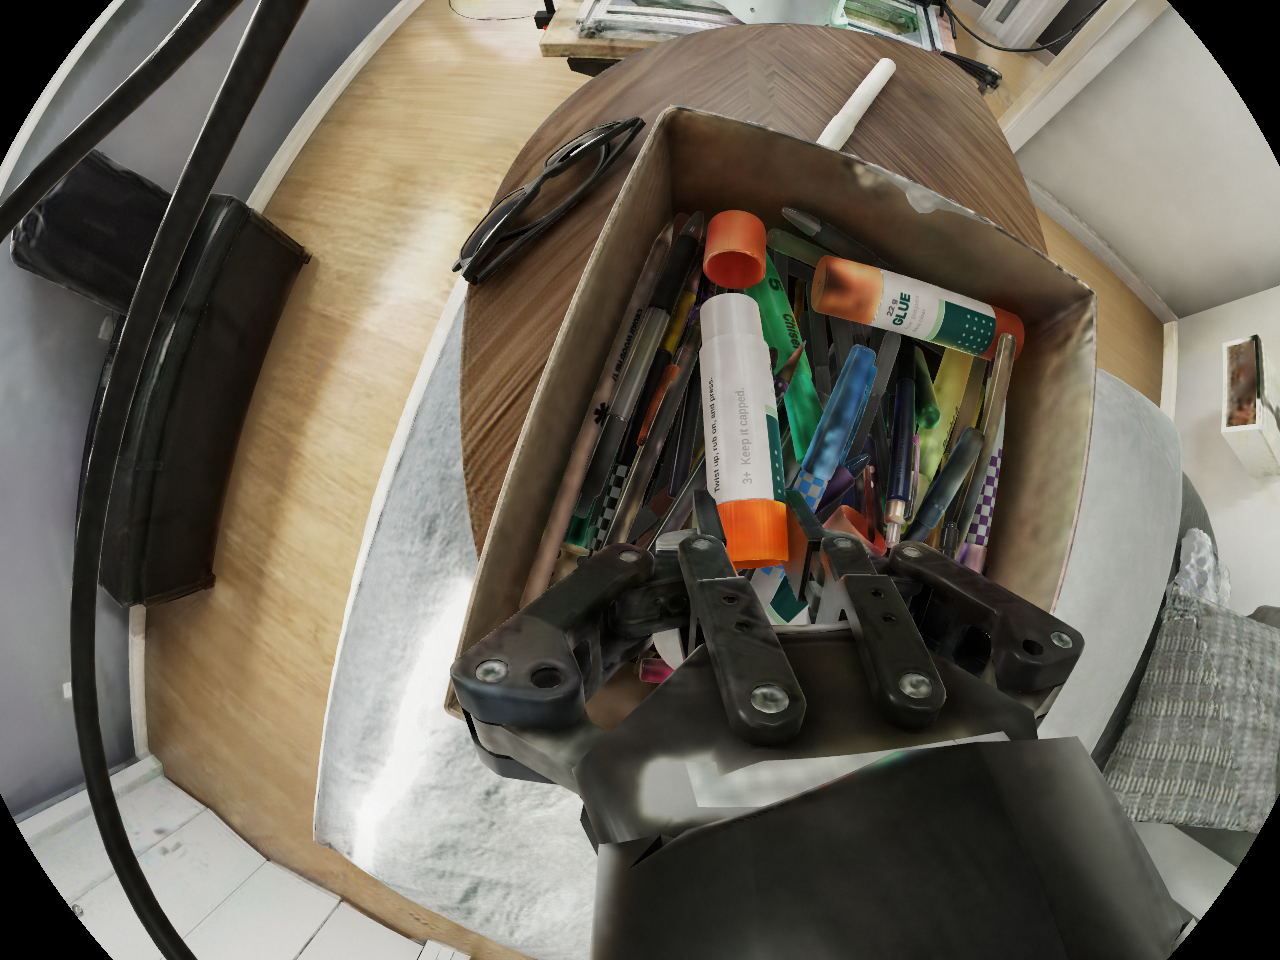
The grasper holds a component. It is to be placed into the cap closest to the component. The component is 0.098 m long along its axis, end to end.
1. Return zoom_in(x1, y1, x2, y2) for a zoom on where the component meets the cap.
zoom_in(490, 210, 860, 580)
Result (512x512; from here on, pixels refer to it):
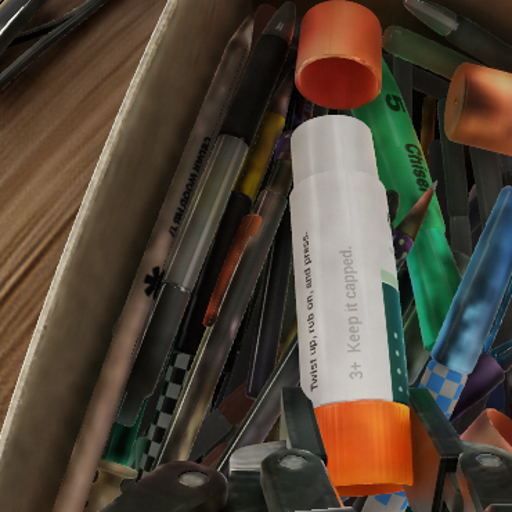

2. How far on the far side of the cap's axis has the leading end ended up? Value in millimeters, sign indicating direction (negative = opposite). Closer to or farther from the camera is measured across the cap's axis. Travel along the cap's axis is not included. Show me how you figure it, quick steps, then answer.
Leading end at x=331, y=139, cap at x=338, y=83
Gap along the axis ≈ 21.6 mm
Pushed straight in, it lands at x=335, y=83
Its miss has a component of 0.3 px away from the camera
Scale that way ≈ 2.1 px/mm
Offset = 0.3 / 2.1 = 0.1 mm
Answer: +0.1

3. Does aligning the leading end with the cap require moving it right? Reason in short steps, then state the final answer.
Leading end at x=331, y=139, cap at x=338, y=83
Gap along the axis ≈ 21.6 mm
Pushed straight in, it lands at x=335, y=83
Its miss has a component of 2.7 px left
Scale that way ≈ 3.31 px/mm
Offset = 2.7 / 3.31 = 0.8 mm
Answer: Yes

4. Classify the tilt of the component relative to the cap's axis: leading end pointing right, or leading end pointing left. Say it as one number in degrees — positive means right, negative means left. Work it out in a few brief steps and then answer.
Leading end at x=331, y=139
50 mm back along its center line: x=347, y=299
If it were straight, that would be at x=317, y=299
The difference has a component of 30.5 px right
At about 3.91 px/mm, that's 30.5 / 3.91 = 7.8 mm
Its back end leans asin(7.8 / 50) = 9° that way, so its leading end points left
Answer: -9

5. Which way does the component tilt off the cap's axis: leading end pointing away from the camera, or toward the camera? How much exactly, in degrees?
Away, 1 degree
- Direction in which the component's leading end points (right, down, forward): [-0.01, -0.96, 0.29]
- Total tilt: 9 degrees
